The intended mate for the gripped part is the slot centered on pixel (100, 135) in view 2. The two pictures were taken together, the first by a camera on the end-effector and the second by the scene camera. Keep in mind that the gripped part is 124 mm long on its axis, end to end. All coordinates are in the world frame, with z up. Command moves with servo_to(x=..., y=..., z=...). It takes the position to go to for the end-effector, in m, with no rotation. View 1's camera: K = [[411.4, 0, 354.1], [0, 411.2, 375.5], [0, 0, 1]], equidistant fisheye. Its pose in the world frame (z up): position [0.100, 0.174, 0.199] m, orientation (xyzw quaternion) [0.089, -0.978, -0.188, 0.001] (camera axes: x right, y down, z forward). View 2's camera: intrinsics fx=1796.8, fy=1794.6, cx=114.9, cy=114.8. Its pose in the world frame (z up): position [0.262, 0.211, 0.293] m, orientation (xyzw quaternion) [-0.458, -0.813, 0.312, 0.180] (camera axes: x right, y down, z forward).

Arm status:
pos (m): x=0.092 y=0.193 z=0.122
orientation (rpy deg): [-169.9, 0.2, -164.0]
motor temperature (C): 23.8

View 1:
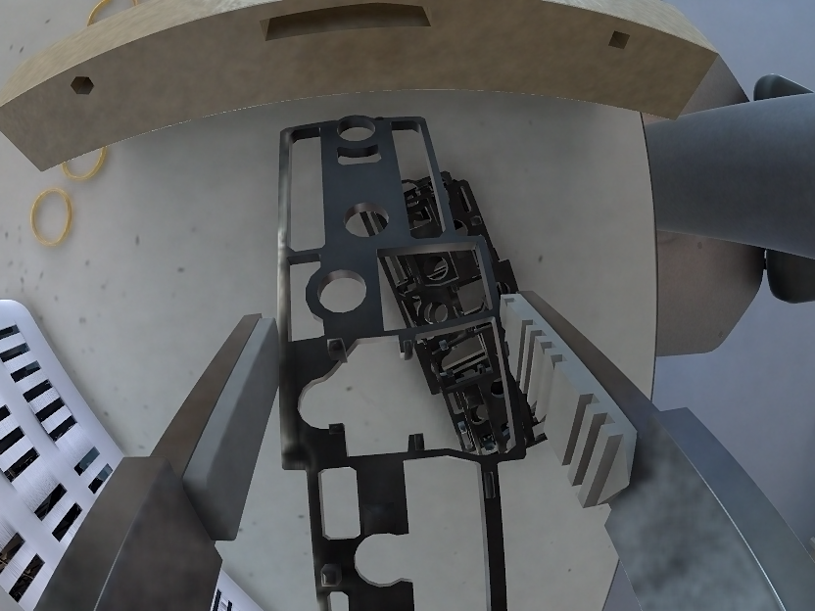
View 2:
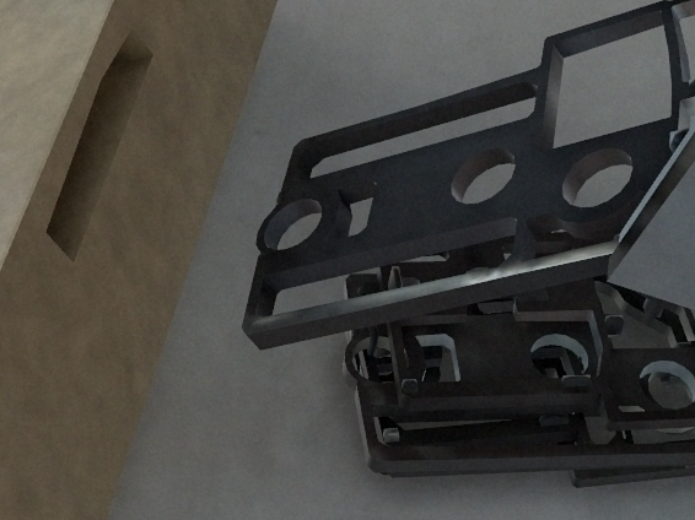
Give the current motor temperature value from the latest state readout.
23.8 C
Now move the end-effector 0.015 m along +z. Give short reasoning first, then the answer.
Now at x=0.092 y=0.193 z=0.122
Move by x=0.000 y=0.000 z=0.015
x: 0.092 + 0.000 = 0.092
y: 0.193 + 0.000 = 0.193
z: 0.122 + 0.015 = 0.137
Answer: servo_to(x=0.092, y=0.193, z=0.137)
